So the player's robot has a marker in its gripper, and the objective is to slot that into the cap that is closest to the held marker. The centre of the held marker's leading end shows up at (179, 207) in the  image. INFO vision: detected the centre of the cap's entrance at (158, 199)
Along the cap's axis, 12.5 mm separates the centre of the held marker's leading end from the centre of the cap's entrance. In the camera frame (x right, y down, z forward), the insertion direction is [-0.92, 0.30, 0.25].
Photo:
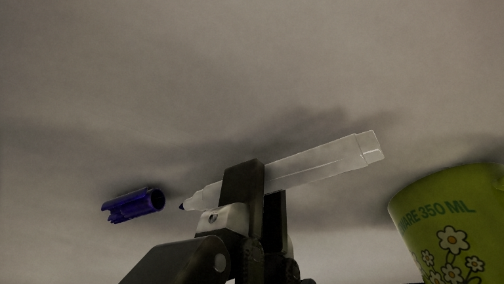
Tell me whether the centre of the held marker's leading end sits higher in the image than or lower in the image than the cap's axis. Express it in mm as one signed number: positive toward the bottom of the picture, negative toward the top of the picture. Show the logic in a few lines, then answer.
Leading end at (179, 207), cap at (158, 199)
Gap along the axis ≈ 12.5 mm
Pushed straight in, it lands at (164, 211)
Its miss has a component of 13.6 px toward the bottom of the picture
Scale that way ≈ 1.52 px/mm
Offset = 13.6 / 1.52 = 8.9 mm
So: 8.9
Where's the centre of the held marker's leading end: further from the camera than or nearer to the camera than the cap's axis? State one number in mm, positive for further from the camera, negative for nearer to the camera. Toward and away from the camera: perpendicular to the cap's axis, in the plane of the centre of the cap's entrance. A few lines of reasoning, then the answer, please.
Leading end at (179, 207), cap at (158, 199)
Gap along the axis ≈ 12.5 mm
Pushed straight in, it lands at (164, 211)
Its miss has a component of 3.4 px further from the camera
Scale that way ≈ 1.04 px/mm
Offset = 3.4 / 1.04 = 3.3 mm
So: 3.3
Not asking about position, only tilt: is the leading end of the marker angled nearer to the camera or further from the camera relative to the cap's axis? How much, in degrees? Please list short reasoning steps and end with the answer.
If it were straight, the marker would be seen about 55° from end-on
It's seen about 41° from end-on
Its tail end leans 55 - 41 = 14° nearer to the camera, so its leading end points further from the camera
So: 14° further
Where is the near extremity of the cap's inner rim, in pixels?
(150, 201)
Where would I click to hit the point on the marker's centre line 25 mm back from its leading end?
(206, 198)
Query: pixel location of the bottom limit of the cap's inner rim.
(160, 209)
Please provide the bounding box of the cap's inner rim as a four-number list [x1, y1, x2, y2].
[150, 189, 164, 209]
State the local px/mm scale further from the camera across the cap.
1.1
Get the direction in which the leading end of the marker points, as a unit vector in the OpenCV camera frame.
[-0.81, 0.35, 0.47]
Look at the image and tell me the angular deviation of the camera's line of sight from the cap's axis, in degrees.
50
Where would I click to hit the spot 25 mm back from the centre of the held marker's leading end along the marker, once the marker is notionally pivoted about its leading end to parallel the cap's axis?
(212, 198)
